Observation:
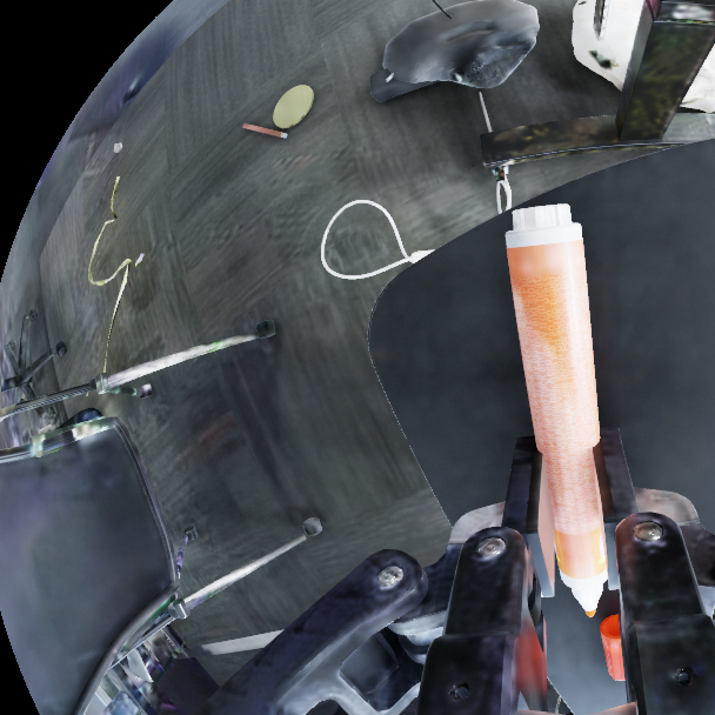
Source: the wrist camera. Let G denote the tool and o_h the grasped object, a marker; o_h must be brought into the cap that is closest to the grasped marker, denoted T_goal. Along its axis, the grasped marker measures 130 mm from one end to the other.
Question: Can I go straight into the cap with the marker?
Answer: No. Swing the marker's rear end 14° away from the camera, pivoting on its leading end. Move the marker 9.7 mm right and 3.5 mm away from the camera. Then guide it straight in.
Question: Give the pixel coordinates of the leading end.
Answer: (591, 616)
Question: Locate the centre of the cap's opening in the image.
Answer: (618, 625)
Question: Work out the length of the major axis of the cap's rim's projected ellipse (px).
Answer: 29 px
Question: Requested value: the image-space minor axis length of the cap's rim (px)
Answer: 19 px
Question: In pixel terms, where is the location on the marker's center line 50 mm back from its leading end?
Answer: (577, 514)
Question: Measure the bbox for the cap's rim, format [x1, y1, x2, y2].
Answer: [604, 616, 633, 635]
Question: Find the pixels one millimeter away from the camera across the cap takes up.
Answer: 1.7
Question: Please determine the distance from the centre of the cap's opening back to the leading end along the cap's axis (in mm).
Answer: 9.5 mm
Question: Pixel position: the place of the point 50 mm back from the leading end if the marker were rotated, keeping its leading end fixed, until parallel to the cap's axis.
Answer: (575, 492)
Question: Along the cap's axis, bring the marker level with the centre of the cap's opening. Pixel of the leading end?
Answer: (593, 634)
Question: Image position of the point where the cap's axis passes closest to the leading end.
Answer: (617, 607)
